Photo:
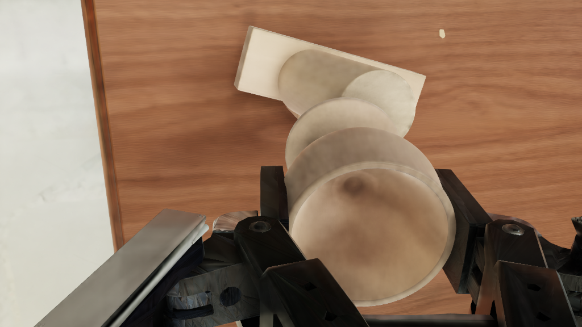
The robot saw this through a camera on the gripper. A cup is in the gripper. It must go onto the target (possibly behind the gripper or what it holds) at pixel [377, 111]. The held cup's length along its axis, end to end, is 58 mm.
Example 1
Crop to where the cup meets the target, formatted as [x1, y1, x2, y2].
[130, 0, 430, 300]
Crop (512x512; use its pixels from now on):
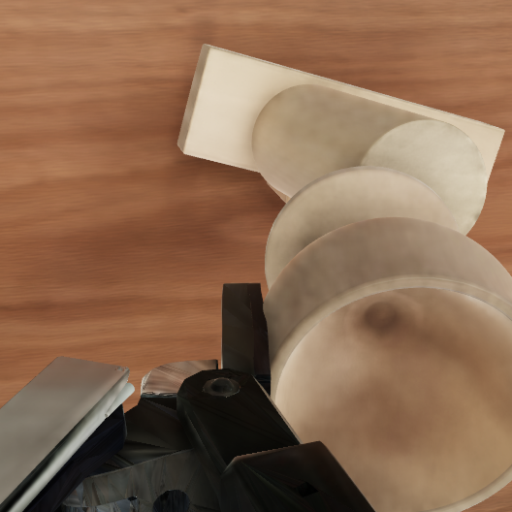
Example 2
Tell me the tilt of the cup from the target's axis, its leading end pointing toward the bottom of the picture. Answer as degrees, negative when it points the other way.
-7.7
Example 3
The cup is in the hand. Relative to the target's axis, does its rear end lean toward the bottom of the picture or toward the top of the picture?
down
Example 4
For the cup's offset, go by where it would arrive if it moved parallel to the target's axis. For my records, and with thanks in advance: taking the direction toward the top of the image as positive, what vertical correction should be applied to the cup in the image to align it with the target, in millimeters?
+11.7 mm
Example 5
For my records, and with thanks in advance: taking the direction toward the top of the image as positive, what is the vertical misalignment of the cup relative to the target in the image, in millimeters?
-11.7 mm
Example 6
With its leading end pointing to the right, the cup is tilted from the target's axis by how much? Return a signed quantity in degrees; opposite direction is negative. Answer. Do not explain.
10.1
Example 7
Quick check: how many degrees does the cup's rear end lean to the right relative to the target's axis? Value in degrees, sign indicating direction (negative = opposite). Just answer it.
-10.1
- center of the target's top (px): (421, 190)
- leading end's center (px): (361, 256)
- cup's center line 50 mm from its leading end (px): (400, 382)
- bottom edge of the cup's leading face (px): (357, 341)
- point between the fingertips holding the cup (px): (378, 327)
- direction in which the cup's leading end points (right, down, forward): [-0.04, -0.44, 0.90]
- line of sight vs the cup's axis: 25.6°
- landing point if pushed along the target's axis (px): (350, 246)
